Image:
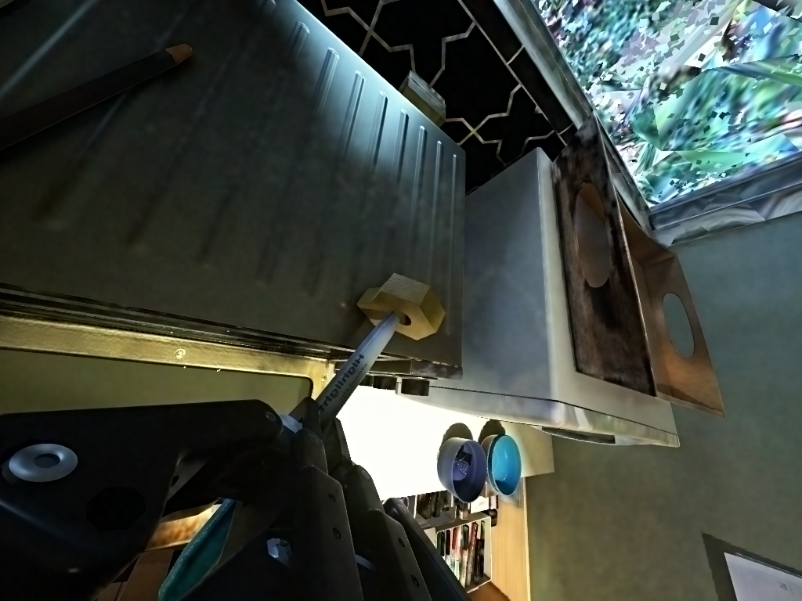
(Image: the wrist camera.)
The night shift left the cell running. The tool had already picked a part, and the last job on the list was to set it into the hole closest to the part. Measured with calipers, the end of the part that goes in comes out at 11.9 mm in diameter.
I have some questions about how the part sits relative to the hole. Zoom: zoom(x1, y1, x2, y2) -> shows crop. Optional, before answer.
zoom(340, 280, 440, 380)
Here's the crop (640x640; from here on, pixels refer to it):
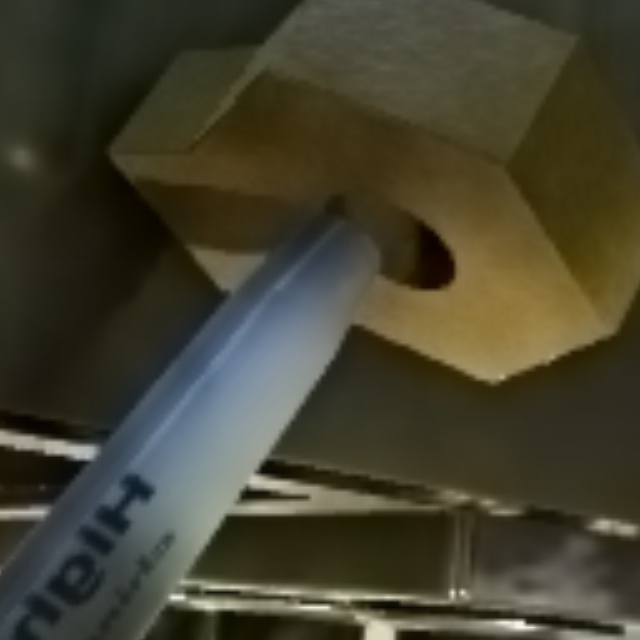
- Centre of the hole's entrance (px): [388, 242]
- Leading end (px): [346, 241]
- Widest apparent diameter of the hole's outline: 150 px
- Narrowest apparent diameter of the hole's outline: 69 px
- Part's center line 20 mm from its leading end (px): [239, 382]
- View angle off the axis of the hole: 62°
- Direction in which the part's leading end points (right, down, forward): [0.53, -0.67, 0.52]
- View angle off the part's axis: 63°
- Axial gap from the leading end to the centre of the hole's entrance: 1 mm
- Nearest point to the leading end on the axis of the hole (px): [383, 251]
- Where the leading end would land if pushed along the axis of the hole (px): [352, 232]

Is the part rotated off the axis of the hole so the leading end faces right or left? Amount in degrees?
5° right

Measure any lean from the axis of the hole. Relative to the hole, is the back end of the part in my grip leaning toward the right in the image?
No

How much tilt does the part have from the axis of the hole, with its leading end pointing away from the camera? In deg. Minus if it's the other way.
0
